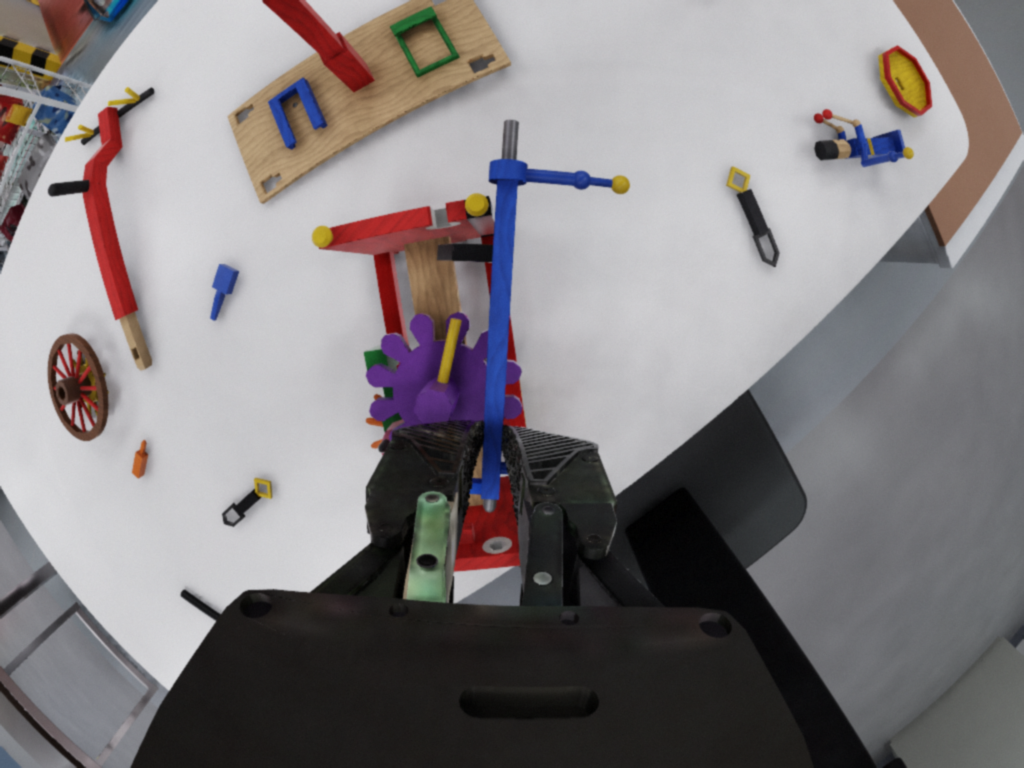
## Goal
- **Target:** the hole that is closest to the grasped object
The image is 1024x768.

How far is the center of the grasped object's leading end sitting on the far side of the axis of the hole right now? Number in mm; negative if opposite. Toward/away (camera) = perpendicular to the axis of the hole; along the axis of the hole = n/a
-9
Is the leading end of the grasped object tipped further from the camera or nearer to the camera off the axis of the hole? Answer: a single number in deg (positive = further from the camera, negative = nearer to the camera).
2
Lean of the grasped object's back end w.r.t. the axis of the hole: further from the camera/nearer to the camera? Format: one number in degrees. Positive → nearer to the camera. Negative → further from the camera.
2
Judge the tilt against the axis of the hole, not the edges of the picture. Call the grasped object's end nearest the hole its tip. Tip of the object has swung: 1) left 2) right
1
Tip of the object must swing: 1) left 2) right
2
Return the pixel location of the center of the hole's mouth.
[497, 545]
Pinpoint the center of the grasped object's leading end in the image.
[489, 510]
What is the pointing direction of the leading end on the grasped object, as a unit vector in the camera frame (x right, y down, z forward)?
[-0.06, 0.97, 0.25]
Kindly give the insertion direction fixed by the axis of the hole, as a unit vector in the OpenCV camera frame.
[0.14, 0.96, 0.24]
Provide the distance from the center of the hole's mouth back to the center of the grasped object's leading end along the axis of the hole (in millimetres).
26
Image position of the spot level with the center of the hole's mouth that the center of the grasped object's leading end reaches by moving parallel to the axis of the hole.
[498, 555]
